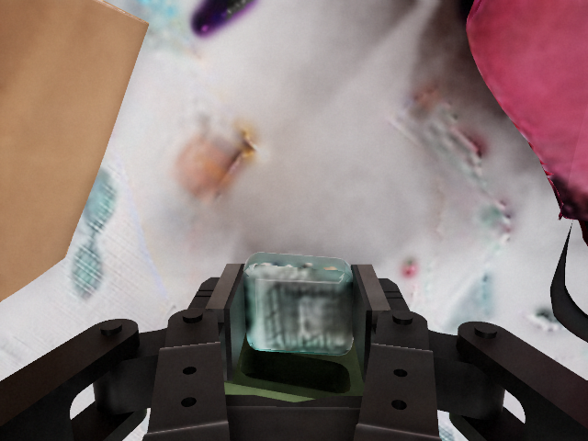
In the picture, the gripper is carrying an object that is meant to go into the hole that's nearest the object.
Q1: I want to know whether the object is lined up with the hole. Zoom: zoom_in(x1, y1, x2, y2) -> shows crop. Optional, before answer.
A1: zoom_in(200, 240, 400, 440)
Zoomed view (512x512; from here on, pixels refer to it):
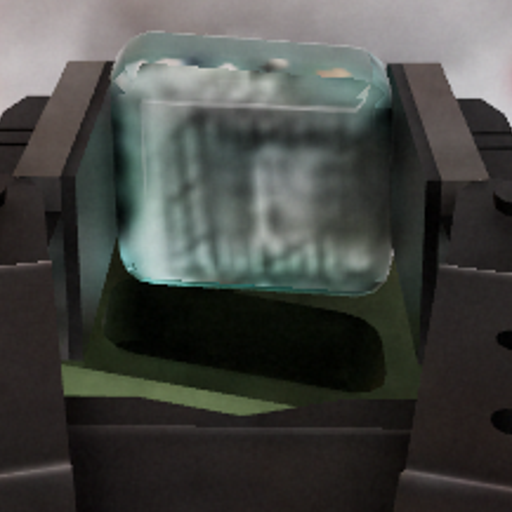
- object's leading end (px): (253, 270)
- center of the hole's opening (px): (245, 331)
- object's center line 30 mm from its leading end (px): (267, 62)
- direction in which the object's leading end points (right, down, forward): [-0.06, 0.96, 0.26]
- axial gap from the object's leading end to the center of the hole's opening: 6.8 mm
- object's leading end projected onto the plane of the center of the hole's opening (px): (244, 313)
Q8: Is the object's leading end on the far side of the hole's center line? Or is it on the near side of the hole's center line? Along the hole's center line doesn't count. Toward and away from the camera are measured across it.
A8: far side
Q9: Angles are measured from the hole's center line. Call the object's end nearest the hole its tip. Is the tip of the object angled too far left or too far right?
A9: Too far right
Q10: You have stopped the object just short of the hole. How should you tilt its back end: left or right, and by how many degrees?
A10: Right, 7°
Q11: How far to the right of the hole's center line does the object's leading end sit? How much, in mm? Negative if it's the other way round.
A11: -0.6
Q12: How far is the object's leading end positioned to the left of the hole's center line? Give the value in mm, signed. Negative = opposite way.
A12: 0.6
